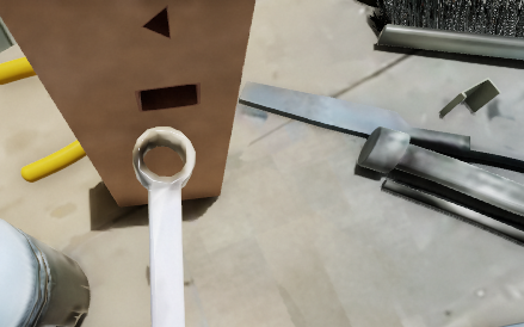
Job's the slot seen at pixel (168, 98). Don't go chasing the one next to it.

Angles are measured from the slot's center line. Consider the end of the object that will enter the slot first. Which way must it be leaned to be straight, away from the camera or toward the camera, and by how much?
Away from the camera, 3°
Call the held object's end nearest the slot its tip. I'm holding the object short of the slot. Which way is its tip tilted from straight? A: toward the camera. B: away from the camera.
A
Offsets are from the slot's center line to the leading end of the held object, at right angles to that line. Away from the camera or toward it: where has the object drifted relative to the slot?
Toward it
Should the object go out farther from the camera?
Yes
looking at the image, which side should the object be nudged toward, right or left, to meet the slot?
right
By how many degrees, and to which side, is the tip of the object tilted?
4° to the right
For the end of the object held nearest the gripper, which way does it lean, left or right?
left
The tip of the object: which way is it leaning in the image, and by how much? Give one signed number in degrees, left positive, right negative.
-4°
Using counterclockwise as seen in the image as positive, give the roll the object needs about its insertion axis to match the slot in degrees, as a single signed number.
11
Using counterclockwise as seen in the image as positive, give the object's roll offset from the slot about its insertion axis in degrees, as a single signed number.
-11
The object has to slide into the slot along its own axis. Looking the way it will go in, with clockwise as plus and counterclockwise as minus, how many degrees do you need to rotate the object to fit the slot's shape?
-11°
